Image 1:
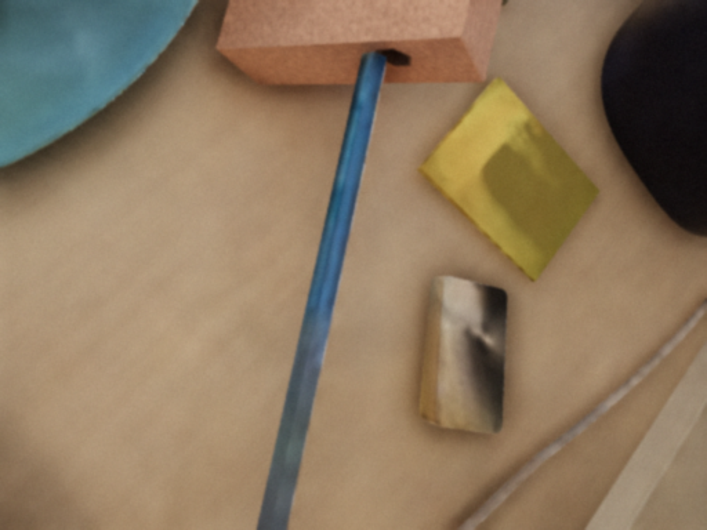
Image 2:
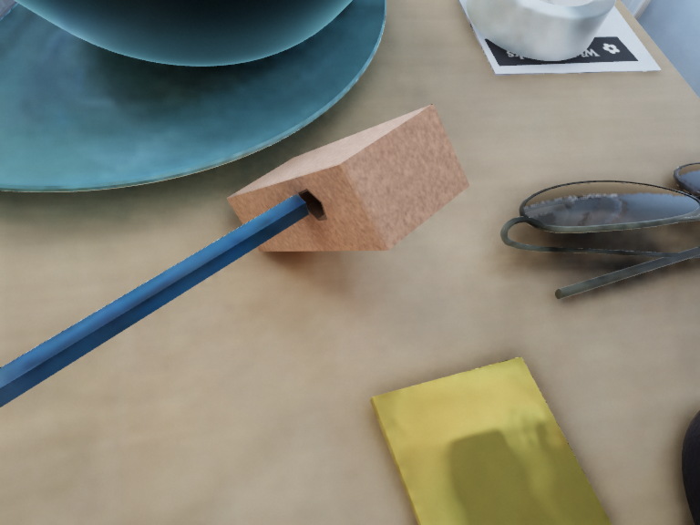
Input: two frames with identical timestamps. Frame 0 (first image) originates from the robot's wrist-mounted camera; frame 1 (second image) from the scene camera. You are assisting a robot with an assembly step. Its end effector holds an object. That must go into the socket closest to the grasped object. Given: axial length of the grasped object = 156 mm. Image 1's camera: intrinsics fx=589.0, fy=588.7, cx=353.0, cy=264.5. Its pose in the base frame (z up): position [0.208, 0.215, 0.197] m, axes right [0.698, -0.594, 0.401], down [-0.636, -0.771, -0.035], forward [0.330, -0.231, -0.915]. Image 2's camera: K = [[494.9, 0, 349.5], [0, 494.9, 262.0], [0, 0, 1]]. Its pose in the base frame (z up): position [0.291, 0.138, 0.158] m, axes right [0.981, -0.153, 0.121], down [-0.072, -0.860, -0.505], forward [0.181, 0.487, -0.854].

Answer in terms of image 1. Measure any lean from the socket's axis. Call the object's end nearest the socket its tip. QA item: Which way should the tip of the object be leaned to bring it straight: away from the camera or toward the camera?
The tip should be leaned 4° toward the camera.
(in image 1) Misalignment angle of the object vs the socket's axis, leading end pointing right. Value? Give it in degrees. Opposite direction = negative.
-1
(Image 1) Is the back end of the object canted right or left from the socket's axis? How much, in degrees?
1° right
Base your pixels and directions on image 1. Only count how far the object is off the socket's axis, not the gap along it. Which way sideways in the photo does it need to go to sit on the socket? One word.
right
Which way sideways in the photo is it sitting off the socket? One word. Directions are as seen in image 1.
left
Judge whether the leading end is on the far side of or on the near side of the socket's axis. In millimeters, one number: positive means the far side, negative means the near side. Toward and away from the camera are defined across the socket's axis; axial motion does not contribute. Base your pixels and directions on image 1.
+2
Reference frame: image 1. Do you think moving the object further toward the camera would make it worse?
No
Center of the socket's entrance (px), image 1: (394, 57)
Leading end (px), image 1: (375, 57)
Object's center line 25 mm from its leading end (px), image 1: (357, 139)
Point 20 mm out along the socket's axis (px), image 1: (378, 125)
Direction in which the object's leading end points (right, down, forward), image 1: [0.20, -0.96, 0.20]
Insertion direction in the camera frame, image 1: [0.23, -0.96, 0.14]
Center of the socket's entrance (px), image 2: (313, 205)
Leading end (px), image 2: (300, 204)
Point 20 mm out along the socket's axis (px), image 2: (251, 246)
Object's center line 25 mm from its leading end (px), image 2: (223, 251)
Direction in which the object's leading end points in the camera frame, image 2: [0.71, -0.51, 0.49]
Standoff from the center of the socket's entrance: 0 mm
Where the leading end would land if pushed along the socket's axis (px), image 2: (301, 203)
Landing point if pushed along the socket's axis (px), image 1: (375, 56)
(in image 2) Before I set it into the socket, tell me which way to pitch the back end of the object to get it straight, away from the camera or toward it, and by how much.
Away from the camera by 4°
